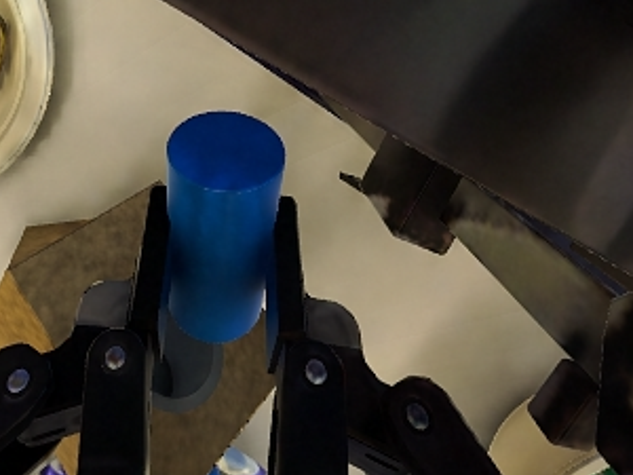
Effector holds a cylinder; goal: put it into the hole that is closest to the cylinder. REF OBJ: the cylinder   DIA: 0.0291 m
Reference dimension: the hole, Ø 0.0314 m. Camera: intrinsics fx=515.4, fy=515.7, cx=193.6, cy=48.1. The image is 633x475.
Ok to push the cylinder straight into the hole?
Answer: Not yet. Swing the cylinder's back end 22° down in the image and 11° away from the camera, pivoting on its leading end. Shift the cylinder 1 mm down in the image and 1 mm toward the camera. Then guide it straight in.
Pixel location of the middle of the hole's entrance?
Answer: (171, 344)
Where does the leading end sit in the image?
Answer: (214, 296)
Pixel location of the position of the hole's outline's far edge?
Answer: (201, 315)
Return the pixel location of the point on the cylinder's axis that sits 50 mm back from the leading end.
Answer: (222, 176)
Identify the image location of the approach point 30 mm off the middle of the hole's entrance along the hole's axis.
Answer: (210, 307)
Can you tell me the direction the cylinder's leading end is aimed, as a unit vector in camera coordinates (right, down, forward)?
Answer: [-0.02, 0.86, 0.52]
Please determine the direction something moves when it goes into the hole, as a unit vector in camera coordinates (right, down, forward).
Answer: [-0.41, 0.70, 0.58]
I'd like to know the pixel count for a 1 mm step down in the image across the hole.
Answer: 3.2
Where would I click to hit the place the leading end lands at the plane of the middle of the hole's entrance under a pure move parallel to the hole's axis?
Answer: (172, 337)
